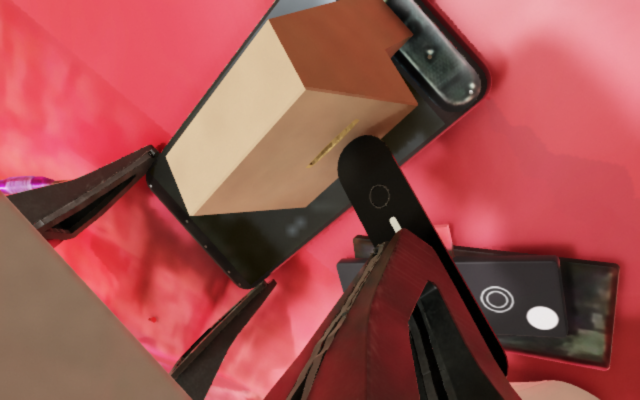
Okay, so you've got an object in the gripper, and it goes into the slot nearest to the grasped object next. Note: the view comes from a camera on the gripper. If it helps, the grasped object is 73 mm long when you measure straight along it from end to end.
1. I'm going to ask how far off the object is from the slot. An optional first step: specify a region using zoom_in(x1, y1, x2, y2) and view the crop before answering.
zoom_in(250, 80, 450, 280)
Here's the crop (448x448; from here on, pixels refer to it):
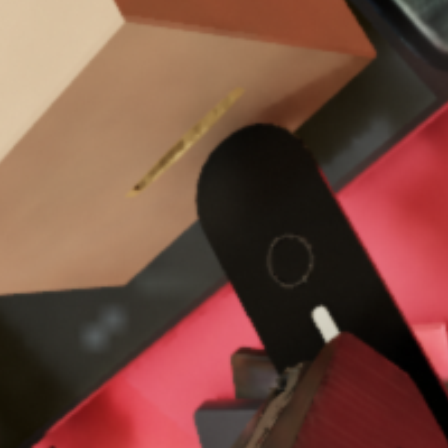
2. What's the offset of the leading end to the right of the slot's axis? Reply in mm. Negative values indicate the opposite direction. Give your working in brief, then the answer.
Leading end at (226, 139), slot at (183, 145)
Gap along the axis ≈ 0.6 mm
Pushed straight in, it lands at (224, 135)
Its miss has a component of 40.7 px to the right
Scale that way ≈ 8.18 px/mm
Offset = 40.7 / 8.18 = 5.0 mm
=> 5.0
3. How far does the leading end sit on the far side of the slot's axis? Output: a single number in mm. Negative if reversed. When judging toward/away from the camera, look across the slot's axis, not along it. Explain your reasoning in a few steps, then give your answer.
Leading end at (226, 139), slot at (183, 145)
Gap along the axis ≈ 0.6 mm
Pushed straight in, it lands at (224, 135)
Its miss has a component of 11.1 px further from the camera
Scale that way ≈ 3.33 px/mm
Offset = 11.1 / 3.33 = 3.3 mm
=> 3.3
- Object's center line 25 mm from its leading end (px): (321, 312)
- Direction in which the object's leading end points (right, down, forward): [-0.43, -0.85, 0.32]
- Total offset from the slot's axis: 6.0 mm
